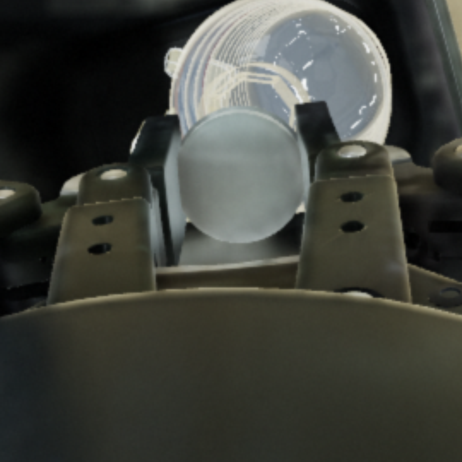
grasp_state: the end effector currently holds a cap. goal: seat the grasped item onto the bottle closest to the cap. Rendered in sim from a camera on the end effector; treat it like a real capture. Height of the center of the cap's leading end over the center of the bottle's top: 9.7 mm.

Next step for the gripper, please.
Tilt the cap's back end 9 degrees to the left and 3 degrees toward the bottom of the picture, pivoting on its leading end. Move the cap 10.3 mm toward the top of the picture. Then slide it straight on.
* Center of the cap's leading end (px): x=241, y=172
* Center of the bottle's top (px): x=250, y=120
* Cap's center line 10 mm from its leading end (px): x=239, y=178
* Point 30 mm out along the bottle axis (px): x=223, y=136
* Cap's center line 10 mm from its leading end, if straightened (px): x=232, y=180
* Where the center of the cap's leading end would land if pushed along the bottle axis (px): x=248, y=165
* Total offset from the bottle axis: 10.3 mm
